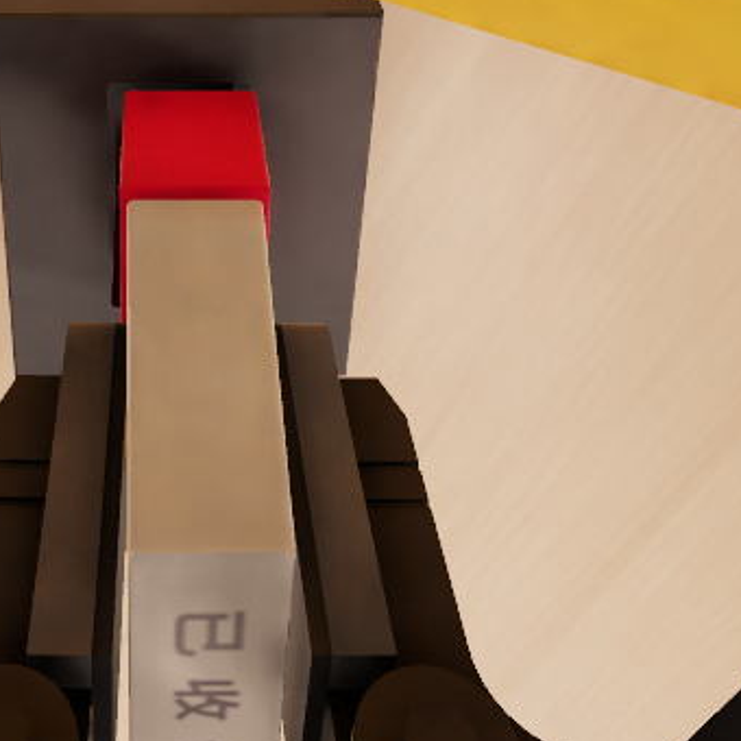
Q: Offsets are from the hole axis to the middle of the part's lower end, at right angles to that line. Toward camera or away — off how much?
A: 2 mm toward the camera.
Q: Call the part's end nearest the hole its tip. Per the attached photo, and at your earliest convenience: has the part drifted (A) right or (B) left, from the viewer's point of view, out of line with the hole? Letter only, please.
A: A
